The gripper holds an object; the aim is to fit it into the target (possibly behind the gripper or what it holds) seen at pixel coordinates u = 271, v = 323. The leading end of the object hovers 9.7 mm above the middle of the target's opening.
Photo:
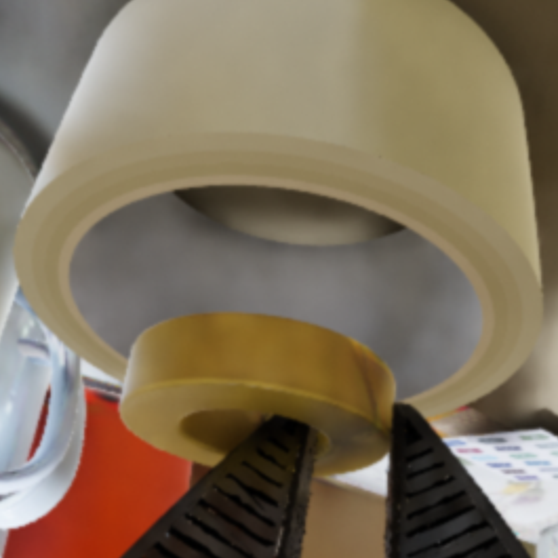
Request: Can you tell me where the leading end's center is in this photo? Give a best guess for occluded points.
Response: [262, 374]
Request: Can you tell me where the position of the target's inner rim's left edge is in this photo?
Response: [69, 291]
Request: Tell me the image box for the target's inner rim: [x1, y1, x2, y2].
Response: [67, 185, 482, 411]
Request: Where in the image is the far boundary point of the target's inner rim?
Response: [258, 407]
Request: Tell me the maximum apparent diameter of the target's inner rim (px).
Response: 417 px
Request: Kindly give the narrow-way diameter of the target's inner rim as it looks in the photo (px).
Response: 219 px
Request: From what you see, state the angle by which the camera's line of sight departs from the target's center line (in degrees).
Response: 60 degrees
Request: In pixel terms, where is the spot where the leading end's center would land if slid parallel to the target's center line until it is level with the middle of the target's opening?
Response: [269, 327]
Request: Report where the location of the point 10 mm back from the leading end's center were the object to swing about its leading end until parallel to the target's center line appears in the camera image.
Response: [254, 426]
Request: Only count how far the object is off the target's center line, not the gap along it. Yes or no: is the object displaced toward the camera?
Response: No
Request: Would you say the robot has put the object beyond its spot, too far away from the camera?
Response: Yes
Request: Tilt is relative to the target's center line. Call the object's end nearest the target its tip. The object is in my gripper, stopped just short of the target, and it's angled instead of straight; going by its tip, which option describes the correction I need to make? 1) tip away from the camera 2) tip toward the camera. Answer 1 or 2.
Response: 1
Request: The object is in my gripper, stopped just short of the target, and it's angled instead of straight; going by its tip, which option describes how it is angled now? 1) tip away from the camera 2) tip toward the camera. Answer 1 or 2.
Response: 2
